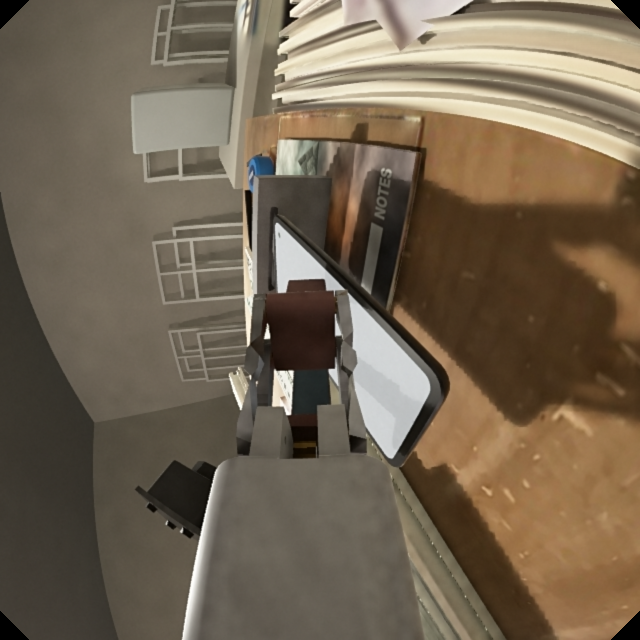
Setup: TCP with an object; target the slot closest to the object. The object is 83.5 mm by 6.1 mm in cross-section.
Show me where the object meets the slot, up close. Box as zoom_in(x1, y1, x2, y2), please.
zoom_in(100, 110, 450, 460)
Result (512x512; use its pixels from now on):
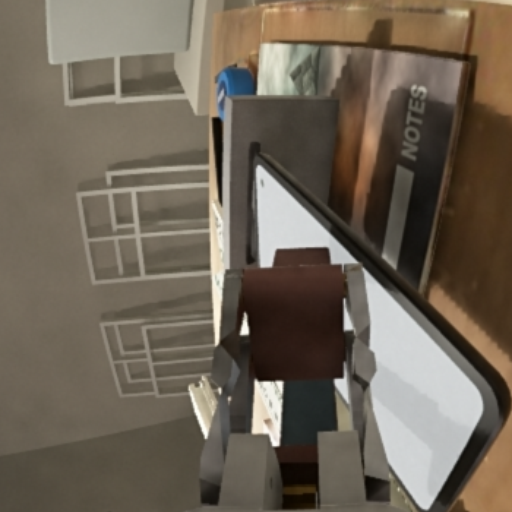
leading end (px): [259, 215]
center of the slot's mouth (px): [252, 206]
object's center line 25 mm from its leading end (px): [275, 235]
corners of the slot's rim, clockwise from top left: [249, 141], [260, 141], [255, 263], [246, 265]
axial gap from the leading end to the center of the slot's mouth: 21 mm
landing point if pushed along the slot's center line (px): [248, 202]
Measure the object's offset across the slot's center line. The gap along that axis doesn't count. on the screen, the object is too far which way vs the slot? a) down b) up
b
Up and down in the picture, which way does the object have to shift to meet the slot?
Down
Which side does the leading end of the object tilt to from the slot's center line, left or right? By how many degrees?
1 degree left
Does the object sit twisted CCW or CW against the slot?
It sits twisted 5° CCW.
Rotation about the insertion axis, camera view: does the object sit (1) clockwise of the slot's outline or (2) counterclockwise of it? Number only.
2
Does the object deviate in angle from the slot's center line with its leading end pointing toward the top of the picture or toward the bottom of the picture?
up
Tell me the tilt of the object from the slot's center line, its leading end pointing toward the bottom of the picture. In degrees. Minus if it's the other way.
-3
